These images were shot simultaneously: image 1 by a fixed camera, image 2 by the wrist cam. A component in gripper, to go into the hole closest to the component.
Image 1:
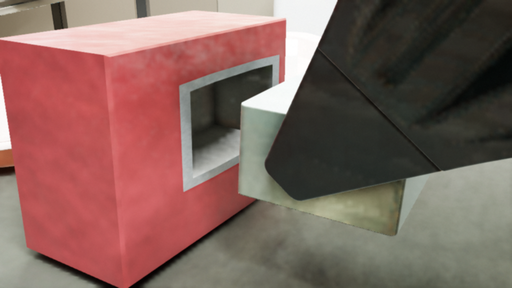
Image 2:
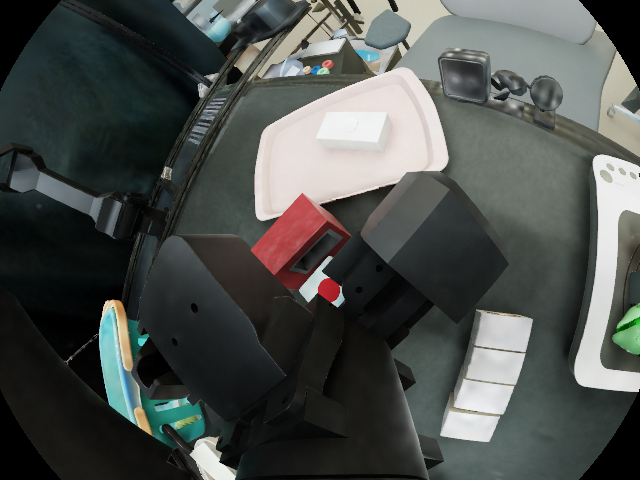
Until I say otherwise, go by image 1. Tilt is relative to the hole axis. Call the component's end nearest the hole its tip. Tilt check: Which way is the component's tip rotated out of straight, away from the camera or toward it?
The tip is rotated 5.3° toward the camera.
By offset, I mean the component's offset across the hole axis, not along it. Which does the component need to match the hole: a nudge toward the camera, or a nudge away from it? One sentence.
It needs a nudge away from the camera.
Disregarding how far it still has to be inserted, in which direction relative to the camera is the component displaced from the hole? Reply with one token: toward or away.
toward
